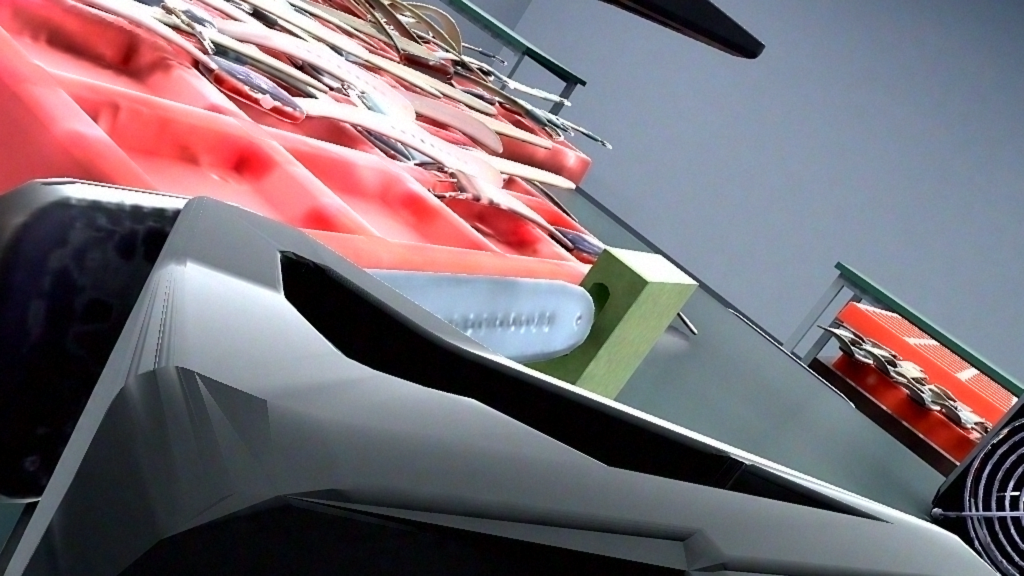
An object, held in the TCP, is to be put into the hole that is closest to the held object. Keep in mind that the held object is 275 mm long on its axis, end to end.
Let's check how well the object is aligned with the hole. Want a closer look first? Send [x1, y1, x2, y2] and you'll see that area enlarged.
[450, 190, 670, 410]
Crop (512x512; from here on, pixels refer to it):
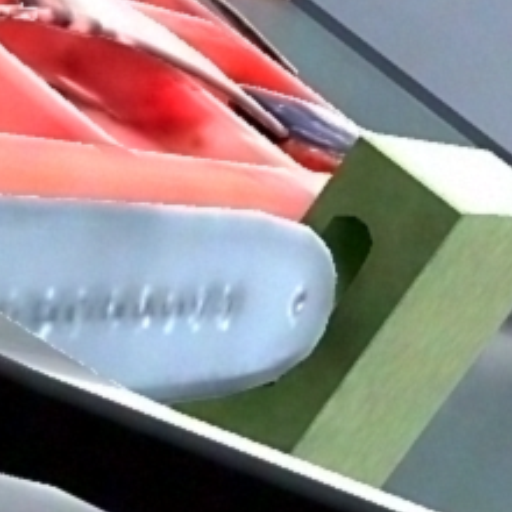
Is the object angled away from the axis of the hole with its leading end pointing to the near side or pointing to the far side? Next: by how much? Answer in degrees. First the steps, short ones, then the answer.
Leading end at (324, 302)
50 mm back along its center line: (136, 306)
If it were straight, that would be at (133, 313)
The difference has a component of 3.4 px to the near side
At about 9.09 px/mm, that's 3.4 / 9.09 = 0.4 mm
Its back end leans asin(0.4 / 50) = 0° that way
Answer: 0°
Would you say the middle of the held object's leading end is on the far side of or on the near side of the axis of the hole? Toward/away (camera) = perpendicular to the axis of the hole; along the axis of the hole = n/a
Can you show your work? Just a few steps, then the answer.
Leading end at (324, 302), hole at (305, 303)
Gap along the axis ≈ 2.2 mm
Pushed straight in, it lands at (330, 301)
Its miss has a component of 25.5 px to the near side
Scale that way ≈ 7.66 px/mm
Offset = 25.5 / 7.66 = 3.3 mm
Answer: near side
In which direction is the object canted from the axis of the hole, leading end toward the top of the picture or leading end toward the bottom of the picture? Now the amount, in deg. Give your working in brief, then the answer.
Leading end at (324, 302)
50 mm back along its center line: (136, 306)
If it were straight, that would be at (133, 313)
The difference has a component of 5.9 px toward the top of the picture
At about 10.24 px/mm, that's 5.9 / 10.24 = 0.6 mm
Its back end leans asin(0.6 / 50) = 1° that way, so its leading end points toward the bottom of the picture
Answer: 1° down
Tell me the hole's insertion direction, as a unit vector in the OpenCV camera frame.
[0.45, 0.01, 0.89]
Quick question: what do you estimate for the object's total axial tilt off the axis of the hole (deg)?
1
